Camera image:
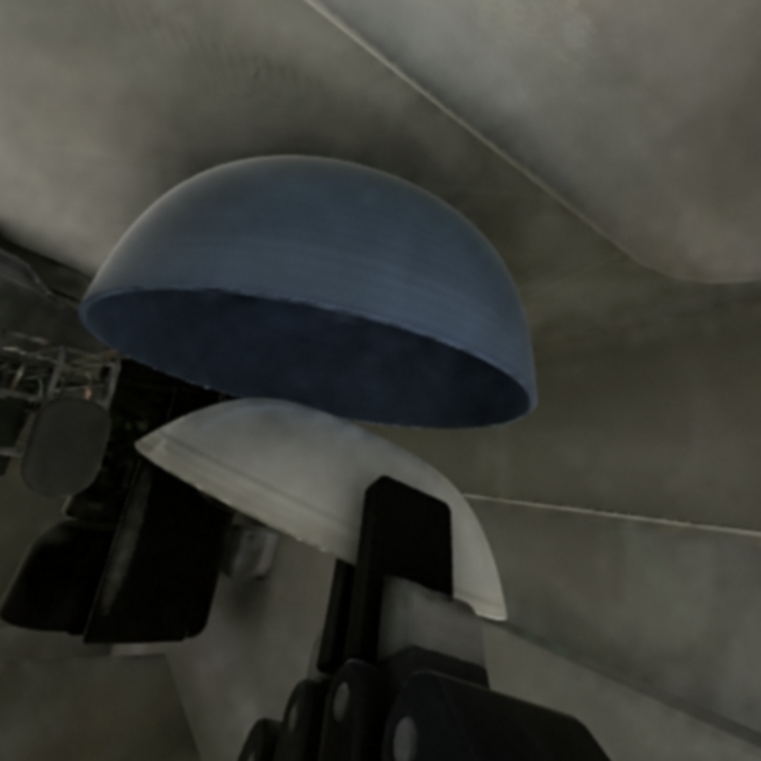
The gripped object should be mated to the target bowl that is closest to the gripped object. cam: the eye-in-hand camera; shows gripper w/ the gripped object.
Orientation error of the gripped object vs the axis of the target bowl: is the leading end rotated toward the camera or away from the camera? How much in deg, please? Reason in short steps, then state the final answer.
If it were straight, the gripped object would be seen about 84° from end-on
It's seen about 82° from end-on
Its rear end leans 84 - 82 = 2° toward the camera, so its leading end points away from the camera
So: away, 2°
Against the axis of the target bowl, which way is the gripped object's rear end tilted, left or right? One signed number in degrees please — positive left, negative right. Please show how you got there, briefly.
Leading end at [358, 440]
30 mm back along its center line: [324, 514]
If it were straight, that would be at [344, 520]
The difference has a component of 20.5 px left
At about 2.69 px/mm, that's 20.5 / 2.69 = 7.6 mm
Its rear end leans asin(7.6 / 30) = 15° that way, so its leading end points right
So: +15
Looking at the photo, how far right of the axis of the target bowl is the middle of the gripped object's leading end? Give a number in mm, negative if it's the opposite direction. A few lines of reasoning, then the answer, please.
Leading end at [358, 440], target bowl at [318, 385]
Gap along the axis ≈ 19.7 mm
Pushed straight in, it lands at [367, 392]
Its miss has a component of 49.3 px right
Scale that way ≈ 2.45 px/mm
Offset = 49.3 / 2.45 = 20.1 mm
So: +20.1
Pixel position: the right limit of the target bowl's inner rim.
[509, 421]
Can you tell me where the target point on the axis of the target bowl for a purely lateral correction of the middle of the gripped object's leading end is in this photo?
[308, 432]
